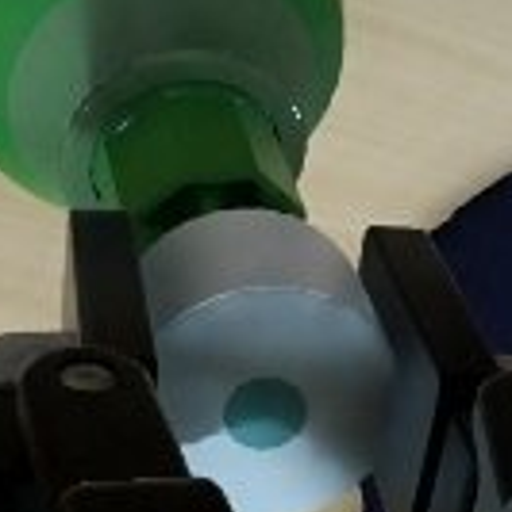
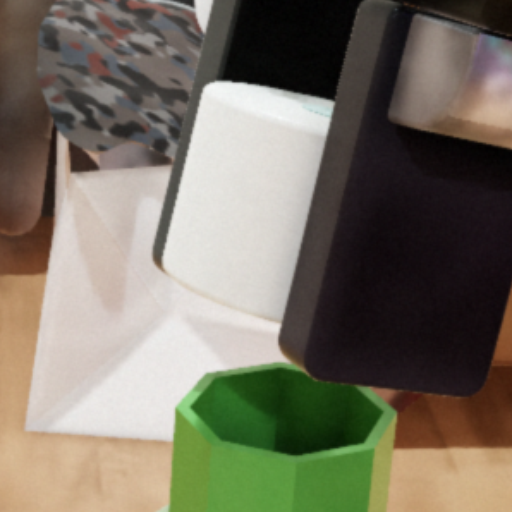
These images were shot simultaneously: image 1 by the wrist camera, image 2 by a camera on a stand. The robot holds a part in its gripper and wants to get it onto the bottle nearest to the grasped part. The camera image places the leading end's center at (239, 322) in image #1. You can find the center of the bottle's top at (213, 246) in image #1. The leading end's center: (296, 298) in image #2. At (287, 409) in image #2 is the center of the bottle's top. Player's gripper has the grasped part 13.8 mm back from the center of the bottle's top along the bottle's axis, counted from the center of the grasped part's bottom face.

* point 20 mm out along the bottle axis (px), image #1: (246, 355)
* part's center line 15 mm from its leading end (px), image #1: (257, 386)
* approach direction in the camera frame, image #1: [-0.11, -0.70, 0.70]
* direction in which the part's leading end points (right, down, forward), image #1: [-0.02, -0.53, 0.85]
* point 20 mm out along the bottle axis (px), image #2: (302, 243)
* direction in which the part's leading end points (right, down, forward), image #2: [-0.26, 0.96, 0.14]
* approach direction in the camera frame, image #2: [-0.11, 0.93, 0.35]
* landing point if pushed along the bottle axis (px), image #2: (286, 411)
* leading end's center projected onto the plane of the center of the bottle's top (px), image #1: (216, 249)

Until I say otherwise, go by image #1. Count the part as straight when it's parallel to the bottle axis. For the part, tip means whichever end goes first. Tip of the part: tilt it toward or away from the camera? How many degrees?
Toward, 14°

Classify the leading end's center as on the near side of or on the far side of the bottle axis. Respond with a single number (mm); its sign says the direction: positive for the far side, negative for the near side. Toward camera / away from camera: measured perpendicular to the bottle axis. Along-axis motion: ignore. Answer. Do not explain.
0.5

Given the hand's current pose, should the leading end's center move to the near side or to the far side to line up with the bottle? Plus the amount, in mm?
0.5 mm to the near side

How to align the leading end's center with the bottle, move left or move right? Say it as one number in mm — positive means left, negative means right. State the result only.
0.3
